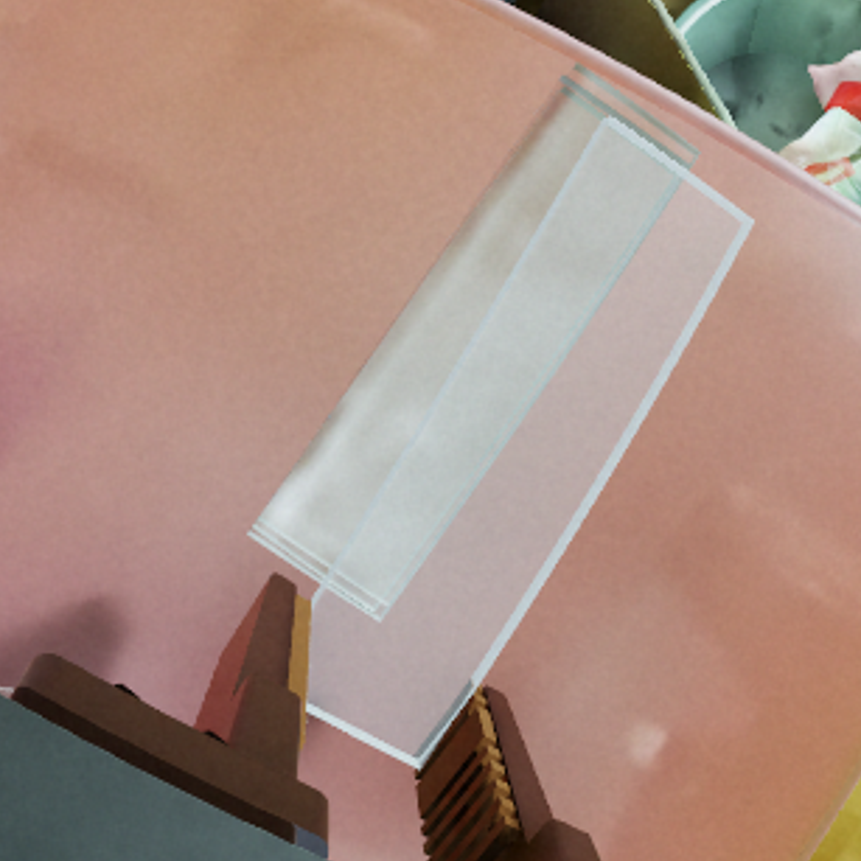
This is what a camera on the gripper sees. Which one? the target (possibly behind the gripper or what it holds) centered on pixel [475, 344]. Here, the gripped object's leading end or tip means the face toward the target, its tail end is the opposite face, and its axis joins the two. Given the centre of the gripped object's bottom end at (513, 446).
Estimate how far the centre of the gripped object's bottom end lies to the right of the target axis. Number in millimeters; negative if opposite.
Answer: 3.7
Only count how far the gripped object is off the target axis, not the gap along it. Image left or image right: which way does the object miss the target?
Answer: Image right
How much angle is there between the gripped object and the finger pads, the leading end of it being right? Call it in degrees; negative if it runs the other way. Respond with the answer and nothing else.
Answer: -0.2
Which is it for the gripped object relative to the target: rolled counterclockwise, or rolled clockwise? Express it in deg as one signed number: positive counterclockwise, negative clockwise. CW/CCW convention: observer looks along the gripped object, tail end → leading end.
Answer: 3.0
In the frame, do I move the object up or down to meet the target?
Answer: up
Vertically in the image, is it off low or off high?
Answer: Low
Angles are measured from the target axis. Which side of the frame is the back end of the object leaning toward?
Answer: Right
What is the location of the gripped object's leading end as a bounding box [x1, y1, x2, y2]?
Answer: [261, 120, 742, 759]
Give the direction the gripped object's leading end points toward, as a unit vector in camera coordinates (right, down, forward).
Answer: [-0.11, -0.09, 0.99]
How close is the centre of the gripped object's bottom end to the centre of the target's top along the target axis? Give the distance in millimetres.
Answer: Hard to tell from nearly end-on: probably 1 to 18 mm. A side view would help.
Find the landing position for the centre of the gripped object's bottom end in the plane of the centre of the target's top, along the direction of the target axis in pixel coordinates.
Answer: (498, 438)
